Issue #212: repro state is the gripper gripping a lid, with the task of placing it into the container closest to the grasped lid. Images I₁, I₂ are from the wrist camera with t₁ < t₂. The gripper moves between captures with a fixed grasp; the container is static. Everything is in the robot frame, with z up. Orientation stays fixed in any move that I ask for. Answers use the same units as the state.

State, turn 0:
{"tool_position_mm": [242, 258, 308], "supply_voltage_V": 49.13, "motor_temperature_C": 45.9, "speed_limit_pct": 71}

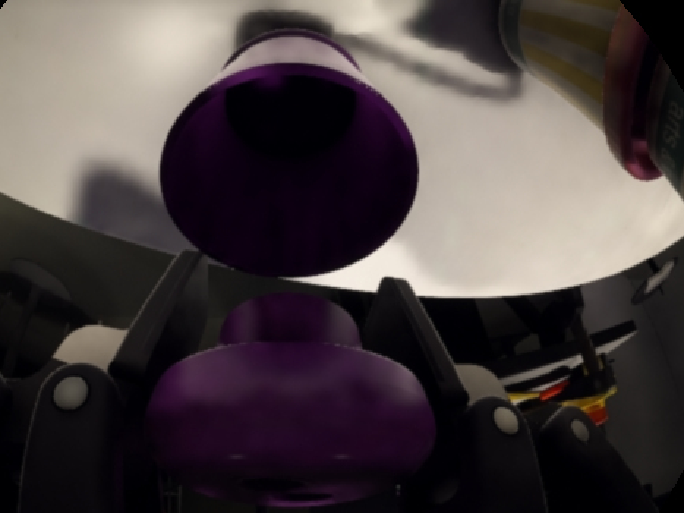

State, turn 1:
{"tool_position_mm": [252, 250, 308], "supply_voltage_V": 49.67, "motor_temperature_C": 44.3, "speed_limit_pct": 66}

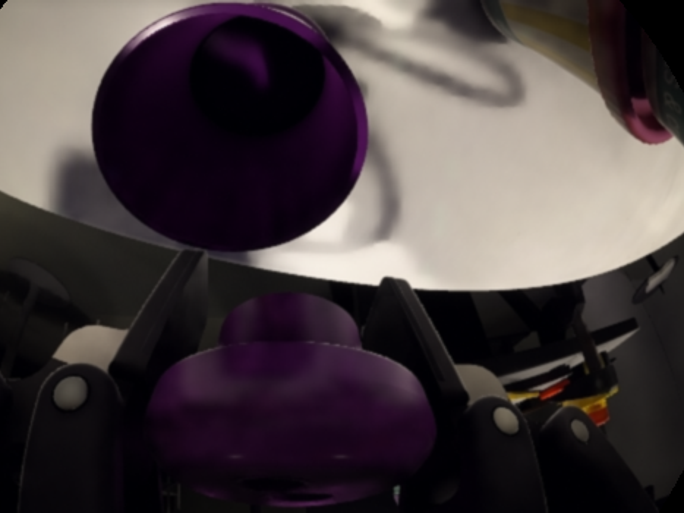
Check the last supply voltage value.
49.67 V
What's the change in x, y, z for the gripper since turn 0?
[10, -8, 0]
